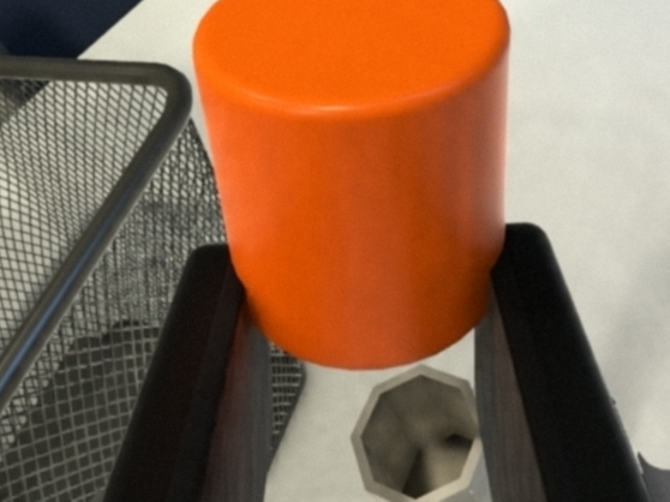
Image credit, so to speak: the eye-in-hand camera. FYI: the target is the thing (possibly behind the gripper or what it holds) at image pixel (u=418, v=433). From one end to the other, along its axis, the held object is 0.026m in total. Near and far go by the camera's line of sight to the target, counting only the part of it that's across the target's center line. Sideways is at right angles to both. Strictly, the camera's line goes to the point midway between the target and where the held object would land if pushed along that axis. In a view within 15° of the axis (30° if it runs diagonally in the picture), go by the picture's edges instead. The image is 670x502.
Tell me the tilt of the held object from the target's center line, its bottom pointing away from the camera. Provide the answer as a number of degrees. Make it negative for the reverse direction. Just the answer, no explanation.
-3
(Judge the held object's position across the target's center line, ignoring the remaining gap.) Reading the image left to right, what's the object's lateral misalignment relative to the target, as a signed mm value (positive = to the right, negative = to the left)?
+5.1 mm
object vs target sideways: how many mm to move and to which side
5.1 mm, left
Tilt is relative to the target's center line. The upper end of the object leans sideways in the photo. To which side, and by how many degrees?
Right, 18°
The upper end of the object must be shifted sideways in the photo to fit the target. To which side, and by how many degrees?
Left, 18°
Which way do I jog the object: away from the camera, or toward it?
away
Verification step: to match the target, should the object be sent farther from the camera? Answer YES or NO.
YES
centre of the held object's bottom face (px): (370, 265)
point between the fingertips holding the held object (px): (370, 310)
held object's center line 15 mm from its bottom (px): (360, 135)
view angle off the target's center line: 27°
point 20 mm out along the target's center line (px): (373, 364)
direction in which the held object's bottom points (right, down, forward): [0.05, 0.86, 0.51]
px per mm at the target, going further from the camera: 7.2
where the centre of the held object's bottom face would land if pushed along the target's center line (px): (481, 461)
